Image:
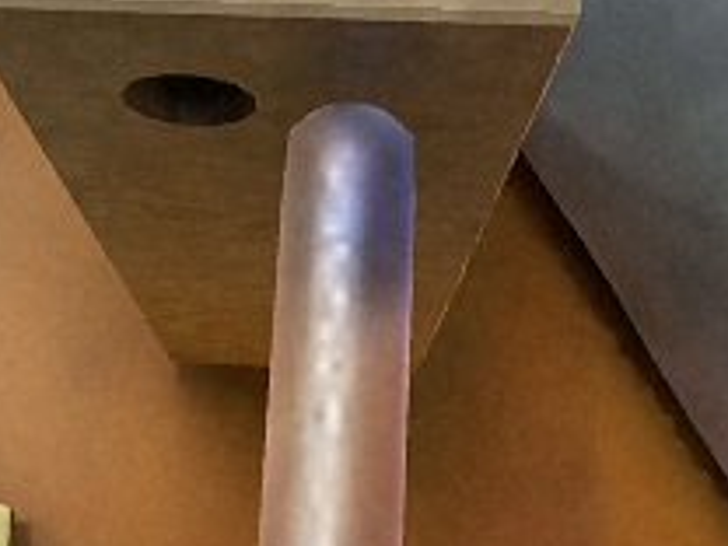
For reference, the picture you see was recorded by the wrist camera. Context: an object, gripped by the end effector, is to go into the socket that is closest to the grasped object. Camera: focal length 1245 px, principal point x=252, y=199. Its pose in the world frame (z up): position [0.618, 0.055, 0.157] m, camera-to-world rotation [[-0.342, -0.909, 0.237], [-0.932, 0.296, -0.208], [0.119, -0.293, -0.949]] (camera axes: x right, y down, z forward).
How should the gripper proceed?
Shift the object 9.4 mm left and 2.9 mm away from the camera. Then guide it straight in.

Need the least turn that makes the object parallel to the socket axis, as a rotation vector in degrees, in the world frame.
[0, 1, 1]

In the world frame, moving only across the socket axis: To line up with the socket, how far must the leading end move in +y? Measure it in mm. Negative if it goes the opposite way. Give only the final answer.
8.3

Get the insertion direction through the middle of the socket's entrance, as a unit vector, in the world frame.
[0.92, -0.40, 0.00]

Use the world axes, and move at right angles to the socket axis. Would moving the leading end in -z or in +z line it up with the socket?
-z

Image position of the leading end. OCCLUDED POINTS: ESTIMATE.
x=352, y=117

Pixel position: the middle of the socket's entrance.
x=188, y=101

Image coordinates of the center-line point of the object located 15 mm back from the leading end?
x=338, y=384

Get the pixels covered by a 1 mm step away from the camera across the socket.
6.4

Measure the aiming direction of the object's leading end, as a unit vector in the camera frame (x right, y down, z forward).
[0.07, -0.95, 0.29]

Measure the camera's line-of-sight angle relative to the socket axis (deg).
68.2

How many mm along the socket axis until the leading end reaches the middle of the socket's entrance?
1.5 mm

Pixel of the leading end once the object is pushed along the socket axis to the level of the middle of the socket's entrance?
x=353, y=92

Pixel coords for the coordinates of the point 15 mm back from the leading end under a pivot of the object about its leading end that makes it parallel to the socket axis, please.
x=342, y=384

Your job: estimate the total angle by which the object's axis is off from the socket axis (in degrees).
1.0
